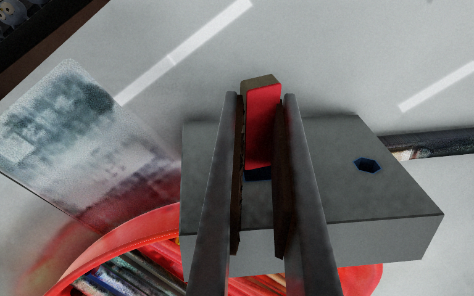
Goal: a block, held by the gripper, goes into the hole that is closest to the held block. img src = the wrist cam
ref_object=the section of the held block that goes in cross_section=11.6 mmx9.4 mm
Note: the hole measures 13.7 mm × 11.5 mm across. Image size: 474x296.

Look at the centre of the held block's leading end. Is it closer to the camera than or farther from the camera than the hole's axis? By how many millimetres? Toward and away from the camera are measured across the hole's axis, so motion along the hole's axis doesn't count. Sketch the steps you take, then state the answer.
Leading end at (255, 161), hole at (259, 171)
Gap along the axis ≈ 8.7 mm
Pushed straight in, it lands at (254, 178)
Its miss has a component of 7.9 px closer to the camera
Scale that way ≈ 1.52 px/mm
Offset = 7.9 / 1.52 = 5.2 mm
So: Closer, 5.2 mm
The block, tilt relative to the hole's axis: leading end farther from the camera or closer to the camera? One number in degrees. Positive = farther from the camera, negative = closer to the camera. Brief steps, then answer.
Leading end at (255, 161)
30 mm back along its center line: (258, 91)
If it were straight, that would be at (259, 91)
The difference has a component of 0.3 px farther from the camera
At about 1.23 px/mm, that's 0.3 / 1.23 = 0.2 mm
Its back end leans asin(0.2 / 30) = 0° that way
So: 0
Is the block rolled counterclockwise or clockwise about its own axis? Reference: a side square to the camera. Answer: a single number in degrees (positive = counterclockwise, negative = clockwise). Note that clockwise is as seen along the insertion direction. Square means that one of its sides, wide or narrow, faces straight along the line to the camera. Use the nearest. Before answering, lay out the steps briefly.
Across its leading end, its midline runs from (241, 163) to (268, 160)
Square to the camera, that would run from (241, 161) to (269, 162)
So it's rolled about 18° counterclockwise
So: 18
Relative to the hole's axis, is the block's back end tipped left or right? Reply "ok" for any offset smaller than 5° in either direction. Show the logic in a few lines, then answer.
Leading end at (255, 161)
30 mm back along its center line: (258, 91)
If it were straight, that would be at (259, 91)
The difference has a component of 0.5 px left
At about 2.92 px/mm, that's 0.5 / 2.92 = 0.2 mm
Its back end leans asin(0.2 / 30) = 0° that way
So: ok
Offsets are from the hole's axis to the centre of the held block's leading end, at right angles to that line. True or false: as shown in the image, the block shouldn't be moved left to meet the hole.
True
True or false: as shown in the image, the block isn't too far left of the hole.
False
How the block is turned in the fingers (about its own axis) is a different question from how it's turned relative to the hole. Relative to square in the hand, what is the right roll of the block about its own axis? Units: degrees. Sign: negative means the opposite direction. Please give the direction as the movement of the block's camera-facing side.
16
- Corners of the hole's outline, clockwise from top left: (241, 164), (272, 162), (278, 179), (245, 181)
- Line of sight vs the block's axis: 54°
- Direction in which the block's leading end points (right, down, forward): [-0.01, 0.83, 0.56]
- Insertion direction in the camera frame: [-0.02, 0.83, 0.56]
